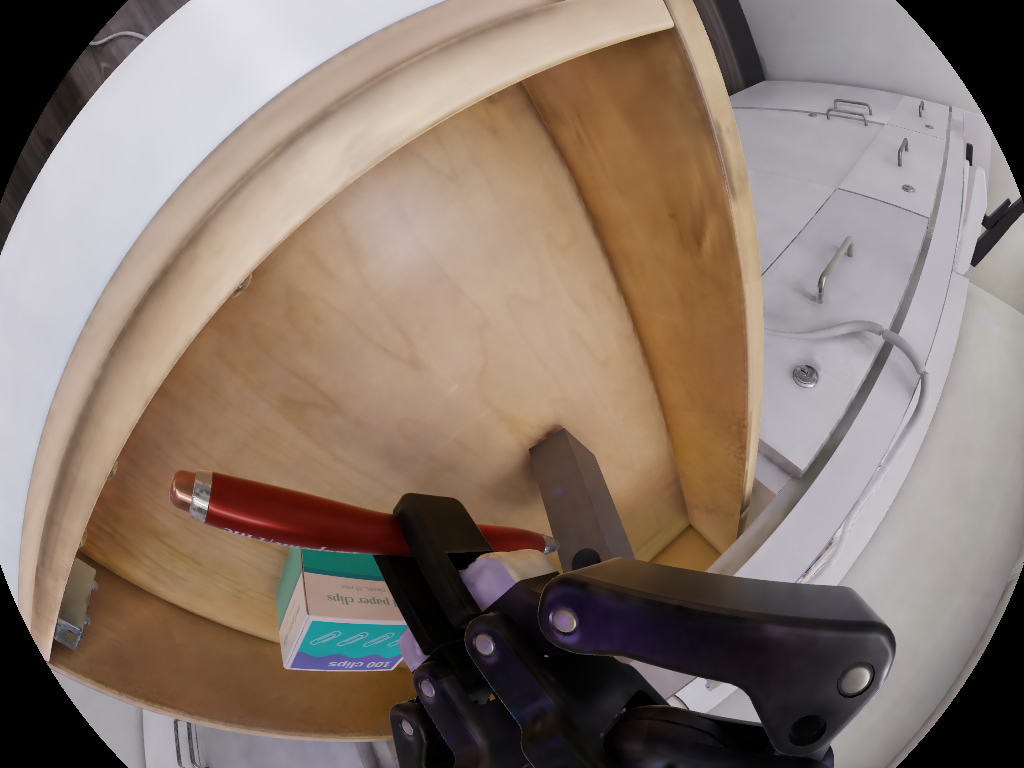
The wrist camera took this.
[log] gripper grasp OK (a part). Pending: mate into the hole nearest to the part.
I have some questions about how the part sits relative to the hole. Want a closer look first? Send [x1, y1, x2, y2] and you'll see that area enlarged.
[500, 500, 660, 660]
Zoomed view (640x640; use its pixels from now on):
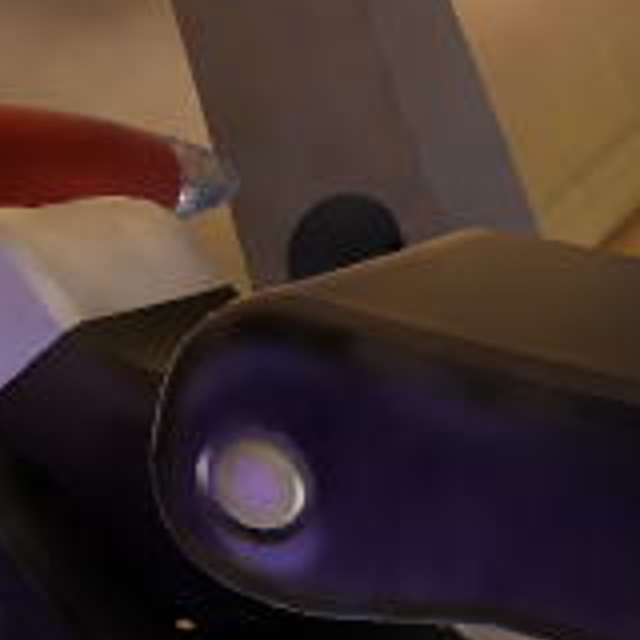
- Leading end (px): (224, 182)
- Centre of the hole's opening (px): (343, 255)
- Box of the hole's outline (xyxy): [286, 193, 403, 317]
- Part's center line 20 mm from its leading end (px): (111, 179)
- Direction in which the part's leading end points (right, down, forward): [0.61, 0.35, 0.71]
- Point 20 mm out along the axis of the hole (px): (265, 230)
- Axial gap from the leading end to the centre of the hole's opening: 28 mm
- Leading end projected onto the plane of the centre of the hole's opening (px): (338, 222)
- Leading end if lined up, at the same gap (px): (229, 219)

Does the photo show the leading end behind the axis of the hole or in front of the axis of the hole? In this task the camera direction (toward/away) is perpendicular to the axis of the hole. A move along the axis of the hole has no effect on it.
Behind

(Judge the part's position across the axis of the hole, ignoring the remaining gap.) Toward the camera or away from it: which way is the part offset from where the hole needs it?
Away

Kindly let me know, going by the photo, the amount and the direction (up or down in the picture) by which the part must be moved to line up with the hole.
Down, 3 mm

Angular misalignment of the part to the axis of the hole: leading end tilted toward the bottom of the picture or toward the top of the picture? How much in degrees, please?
10.2° up

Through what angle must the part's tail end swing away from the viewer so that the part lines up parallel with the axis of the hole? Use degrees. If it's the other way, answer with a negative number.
1.3
